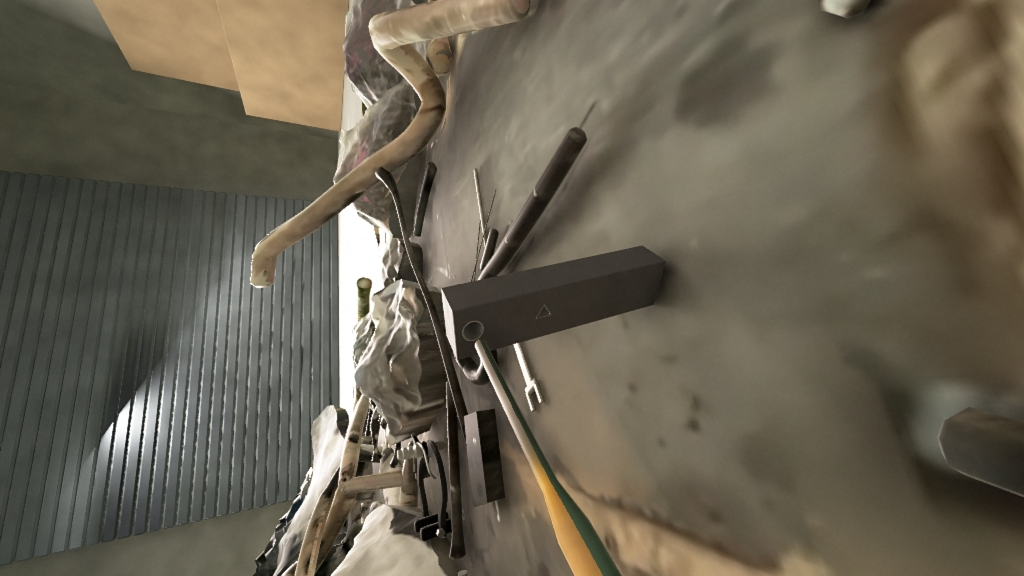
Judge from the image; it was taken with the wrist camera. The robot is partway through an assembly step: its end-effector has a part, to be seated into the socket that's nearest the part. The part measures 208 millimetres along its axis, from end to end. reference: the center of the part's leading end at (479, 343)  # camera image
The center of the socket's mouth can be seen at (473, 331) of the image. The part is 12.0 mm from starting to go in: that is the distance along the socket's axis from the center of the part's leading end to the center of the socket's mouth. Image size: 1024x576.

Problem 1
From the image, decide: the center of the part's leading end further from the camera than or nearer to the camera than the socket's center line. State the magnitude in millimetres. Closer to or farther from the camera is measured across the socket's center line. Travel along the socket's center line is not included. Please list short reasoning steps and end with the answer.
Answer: Leading end at (479, 343), socket at (473, 331)
Gap along the axis ≈ 12.0 mm
Pushed straight in, it lands at (469, 323)
Its miss has a component of 8.6 px nearer to the camera
Scale that way ≈ 1.96 px/mm
Offset = 8.6 / 1.96 = 4.4 mm
Answer: nearer, 4.4 mm
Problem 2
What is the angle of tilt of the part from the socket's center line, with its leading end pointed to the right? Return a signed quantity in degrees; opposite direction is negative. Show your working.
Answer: Leading end at (479, 343)
50 mm back along its center line: (546, 470)
If it were straight, that would be at (545, 470)
The difference has a component of 1.1 px to the right
At about 4.1 px/mm, that's 1.1 / 4.1 = 0.3 mm
Its tail end leans asin(0.3 / 50) = 0° that way
Answer: 0
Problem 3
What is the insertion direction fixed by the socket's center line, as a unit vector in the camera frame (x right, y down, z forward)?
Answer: [-0.39, -0.52, 0.76]
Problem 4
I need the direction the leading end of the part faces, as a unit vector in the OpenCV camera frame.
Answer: [-0.40, -0.51, 0.76]
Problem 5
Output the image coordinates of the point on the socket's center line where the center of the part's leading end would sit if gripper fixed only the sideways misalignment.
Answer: (483, 351)
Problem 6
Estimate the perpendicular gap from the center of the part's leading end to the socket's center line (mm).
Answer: 4.4 mm
